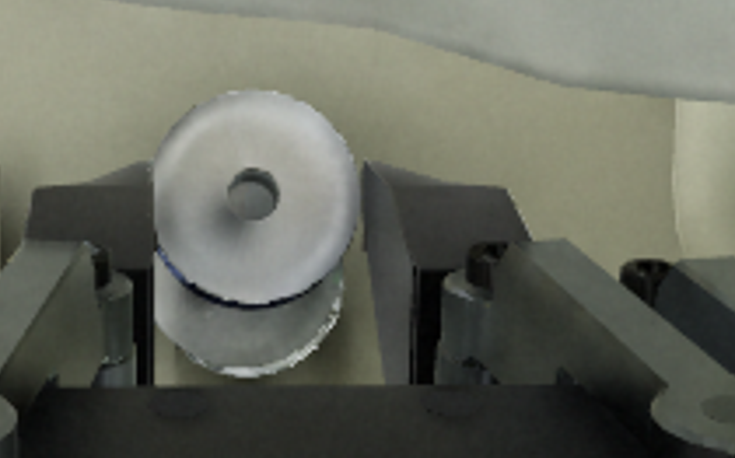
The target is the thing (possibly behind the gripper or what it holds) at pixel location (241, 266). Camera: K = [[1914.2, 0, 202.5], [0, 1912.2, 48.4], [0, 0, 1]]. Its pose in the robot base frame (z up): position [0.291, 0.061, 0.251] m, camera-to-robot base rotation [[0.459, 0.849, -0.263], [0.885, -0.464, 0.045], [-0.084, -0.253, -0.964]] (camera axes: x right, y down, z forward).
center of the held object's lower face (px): (249,207)
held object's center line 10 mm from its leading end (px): (253,195)
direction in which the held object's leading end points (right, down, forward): [-0.02, 0.22, 0.98]
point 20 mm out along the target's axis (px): (229,241)
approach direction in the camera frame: [0.08, 0.25, 0.96]
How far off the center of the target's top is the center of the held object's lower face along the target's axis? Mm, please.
Unclear from nearly end-on: about 0 to 12 mm. A look from the side would help.
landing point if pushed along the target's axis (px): (251,213)
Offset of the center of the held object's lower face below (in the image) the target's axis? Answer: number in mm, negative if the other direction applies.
-6.8
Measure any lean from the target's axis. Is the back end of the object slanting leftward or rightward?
It slants rightward.
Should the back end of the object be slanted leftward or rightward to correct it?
It should be slanted leftward.
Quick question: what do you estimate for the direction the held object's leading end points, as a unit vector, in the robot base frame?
[-0.08, -0.08, -0.99]
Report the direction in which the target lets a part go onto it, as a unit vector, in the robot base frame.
[0.00, 0.00, -1.00]
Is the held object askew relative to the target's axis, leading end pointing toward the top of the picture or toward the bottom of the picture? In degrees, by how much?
2° up
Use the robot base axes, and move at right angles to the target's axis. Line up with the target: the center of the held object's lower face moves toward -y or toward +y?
-y
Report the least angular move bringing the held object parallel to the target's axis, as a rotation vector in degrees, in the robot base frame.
[4, -5, 0]
